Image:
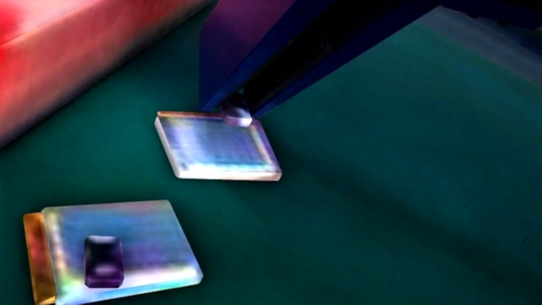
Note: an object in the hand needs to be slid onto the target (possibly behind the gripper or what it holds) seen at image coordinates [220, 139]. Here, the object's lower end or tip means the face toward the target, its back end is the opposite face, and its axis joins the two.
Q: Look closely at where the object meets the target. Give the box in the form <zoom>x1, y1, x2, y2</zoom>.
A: <zoom>100, 40, 340, 280</zoom>
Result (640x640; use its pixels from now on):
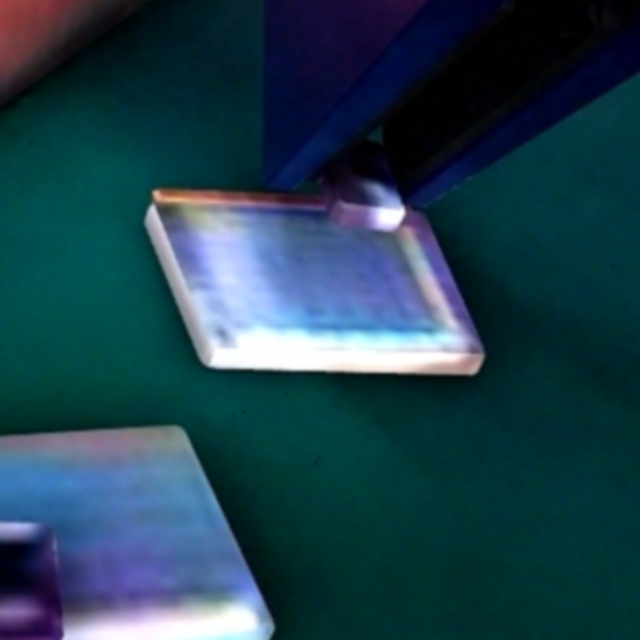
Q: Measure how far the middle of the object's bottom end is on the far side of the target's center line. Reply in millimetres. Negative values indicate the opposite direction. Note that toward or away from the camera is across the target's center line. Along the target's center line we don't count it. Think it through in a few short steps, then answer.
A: Lower end at (353, 189), target at (320, 263)
Gap along the axis ≈ 15.4 mm
Pushed straight on, it lands at (314, 286)
Its miss has a component of 23.7 px closer to the camera
Scale that way ≈ 4.95 px/mm
Offset = 23.7 / 4.95 = 4.8 mm
Final answer: -4.8
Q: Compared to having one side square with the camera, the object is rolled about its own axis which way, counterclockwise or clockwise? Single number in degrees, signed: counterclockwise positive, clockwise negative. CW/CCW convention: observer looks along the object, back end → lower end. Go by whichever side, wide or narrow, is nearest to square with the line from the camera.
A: +25
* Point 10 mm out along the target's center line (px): (345, 202)
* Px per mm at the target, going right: 8.1
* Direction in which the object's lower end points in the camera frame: [-0.36, 0.72, 0.59]
